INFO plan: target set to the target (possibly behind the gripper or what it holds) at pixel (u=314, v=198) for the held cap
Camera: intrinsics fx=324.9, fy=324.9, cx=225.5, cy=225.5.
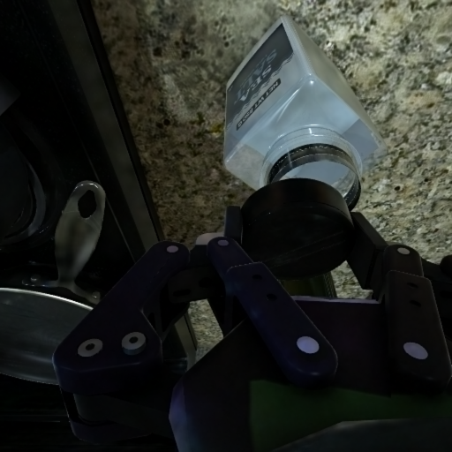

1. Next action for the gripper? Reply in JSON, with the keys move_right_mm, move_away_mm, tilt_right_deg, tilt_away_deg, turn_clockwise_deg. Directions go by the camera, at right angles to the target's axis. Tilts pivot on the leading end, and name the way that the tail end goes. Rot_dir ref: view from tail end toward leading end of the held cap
{"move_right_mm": 13.7, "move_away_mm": -1.9, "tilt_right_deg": 1, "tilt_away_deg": -1, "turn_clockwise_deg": 0}
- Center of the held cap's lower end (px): [291, 219]
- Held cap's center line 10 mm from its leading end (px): [293, 234]
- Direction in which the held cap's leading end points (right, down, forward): [0.03, -0.72, 0.69]
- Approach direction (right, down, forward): [0.02, -0.71, 0.71]

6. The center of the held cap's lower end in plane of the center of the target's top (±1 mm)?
No
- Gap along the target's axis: 9.9 mm
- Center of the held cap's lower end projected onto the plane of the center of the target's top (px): [289, 206]
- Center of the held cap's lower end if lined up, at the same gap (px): [318, 211]
